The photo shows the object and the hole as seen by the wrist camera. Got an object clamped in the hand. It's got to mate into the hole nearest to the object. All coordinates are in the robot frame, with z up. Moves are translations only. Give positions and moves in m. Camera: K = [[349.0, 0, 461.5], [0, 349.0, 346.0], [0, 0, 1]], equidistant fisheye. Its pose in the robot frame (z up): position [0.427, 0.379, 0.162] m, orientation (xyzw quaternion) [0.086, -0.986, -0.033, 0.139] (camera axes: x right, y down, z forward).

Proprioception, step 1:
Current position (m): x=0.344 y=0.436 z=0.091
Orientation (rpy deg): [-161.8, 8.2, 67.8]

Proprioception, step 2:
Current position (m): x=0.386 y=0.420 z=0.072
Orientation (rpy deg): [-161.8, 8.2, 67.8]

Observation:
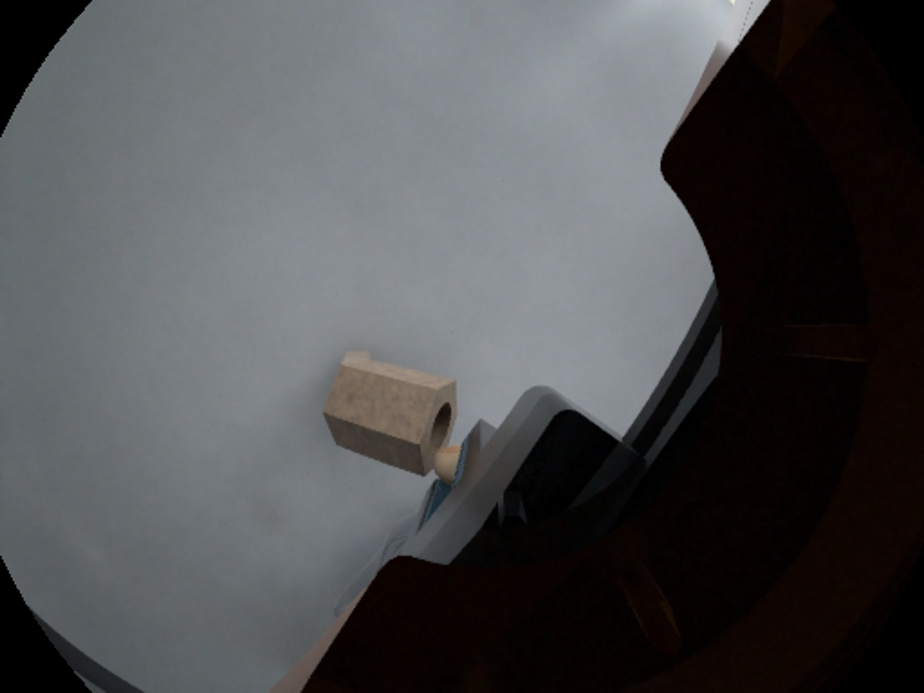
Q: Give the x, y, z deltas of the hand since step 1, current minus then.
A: x=0.042 y=-0.016 z=-0.019
